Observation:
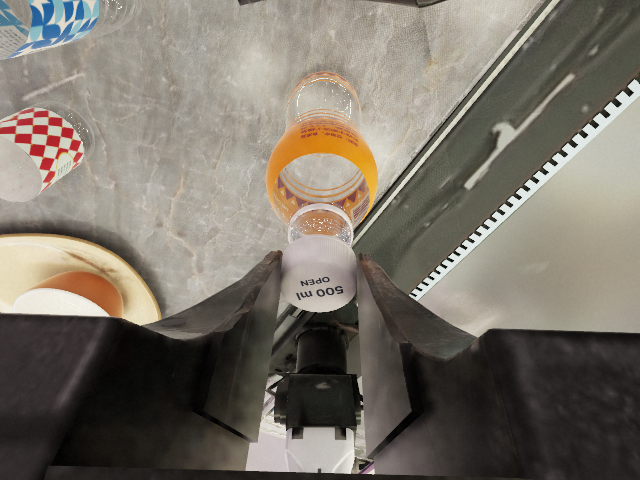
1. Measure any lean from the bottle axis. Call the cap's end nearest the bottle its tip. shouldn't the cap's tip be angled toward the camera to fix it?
no

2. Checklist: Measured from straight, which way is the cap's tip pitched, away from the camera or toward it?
The tip is pitched 4° toward the camera.

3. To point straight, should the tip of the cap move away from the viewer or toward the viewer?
away
